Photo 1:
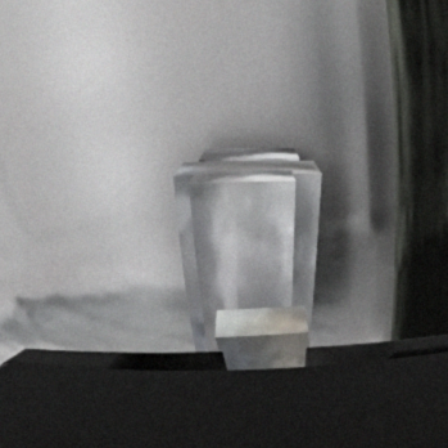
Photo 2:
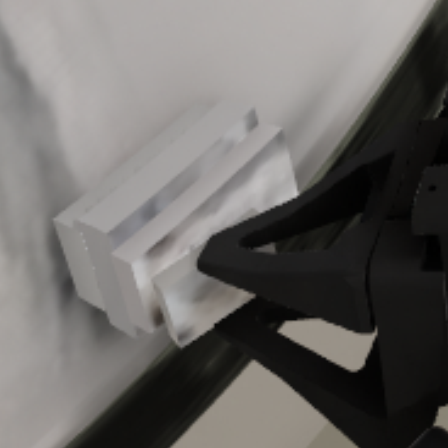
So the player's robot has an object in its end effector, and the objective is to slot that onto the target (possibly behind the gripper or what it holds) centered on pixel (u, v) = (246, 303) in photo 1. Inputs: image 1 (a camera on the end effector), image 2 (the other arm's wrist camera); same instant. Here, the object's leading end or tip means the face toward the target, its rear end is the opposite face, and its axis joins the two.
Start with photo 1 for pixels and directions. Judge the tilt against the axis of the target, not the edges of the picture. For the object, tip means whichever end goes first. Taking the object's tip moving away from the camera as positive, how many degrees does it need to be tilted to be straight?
15°

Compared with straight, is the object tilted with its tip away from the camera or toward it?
It's tilted with its tip toward the camera.

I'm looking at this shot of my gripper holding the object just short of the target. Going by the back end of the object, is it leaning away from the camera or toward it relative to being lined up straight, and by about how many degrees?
Away from the camera, 15°

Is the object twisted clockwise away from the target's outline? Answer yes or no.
No

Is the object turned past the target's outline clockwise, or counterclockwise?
counterclockwise

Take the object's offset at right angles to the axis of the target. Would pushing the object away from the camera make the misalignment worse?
Yes

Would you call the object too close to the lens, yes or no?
No

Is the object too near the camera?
No

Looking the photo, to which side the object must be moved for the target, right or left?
Left

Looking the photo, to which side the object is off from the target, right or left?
Right
